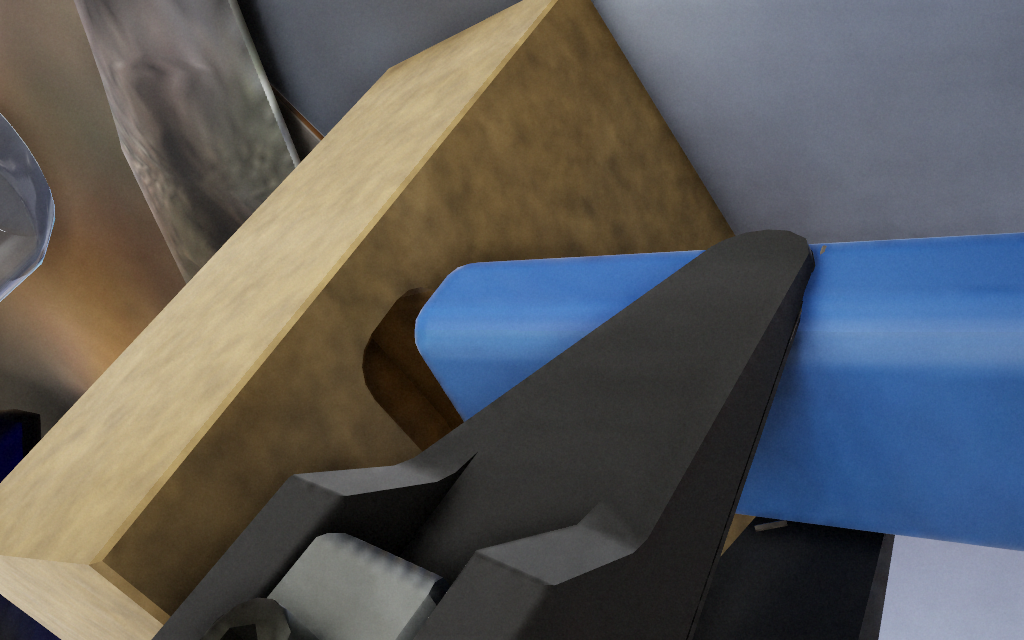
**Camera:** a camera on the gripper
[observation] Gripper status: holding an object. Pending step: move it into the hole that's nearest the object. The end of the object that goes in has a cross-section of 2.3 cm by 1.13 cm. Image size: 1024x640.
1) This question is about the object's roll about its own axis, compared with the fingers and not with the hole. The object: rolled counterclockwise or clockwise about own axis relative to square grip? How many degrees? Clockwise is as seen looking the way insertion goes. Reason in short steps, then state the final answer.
Across its leading end, its midline runs from (447,413) to (495,342)
Square in the fingers, that would run from (448,415) to (494,341)
So it's rolled about 3° clockwise
Answer: Clockwise, 3°
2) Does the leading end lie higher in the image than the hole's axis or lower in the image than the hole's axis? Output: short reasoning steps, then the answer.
Leading end at (472,377), hole at (462,406)
Gap along the axis ≈ 1.6 mm
Pushed straight in, it lands at (461,378)
Its miss has a component of 28.3 px up in the image
Scale that way ≈ 10.23 px/mm
Offset = 28.3 / 10.23 = 2.8 mm
Answer: Higher
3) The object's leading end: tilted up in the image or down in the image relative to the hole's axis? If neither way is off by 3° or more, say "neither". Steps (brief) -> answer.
Leading end at (472,377)
30 mm back along its center line: (763,390)
If it were straight, that would be at (741,341)
The difference has a component of 52.2 px down in the image
At about 13.12 px/mm, that's 52.2 / 13.12 = 4.0 mm
Its back end leans asin(4.0 / 30) = 8° that way, so its leading end points up in the image
Answer: Up
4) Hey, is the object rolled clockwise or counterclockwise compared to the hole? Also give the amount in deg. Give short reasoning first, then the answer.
Across its leading end, its midline runs from (447,413) to (495,342)
Matched to the hole, that would run from (447,414) to (495,342)
So it's rolled about 1° clockwise
Answer: Clockwise, 1°
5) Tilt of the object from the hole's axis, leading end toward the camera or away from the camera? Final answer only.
Toward
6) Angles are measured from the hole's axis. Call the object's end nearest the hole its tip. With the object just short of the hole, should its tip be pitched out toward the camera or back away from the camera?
Back away from the camera
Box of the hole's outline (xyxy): [362, 288, 547, 522]
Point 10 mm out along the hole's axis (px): (536,399)
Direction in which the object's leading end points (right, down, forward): [-0.78, 0.00, 0.63]
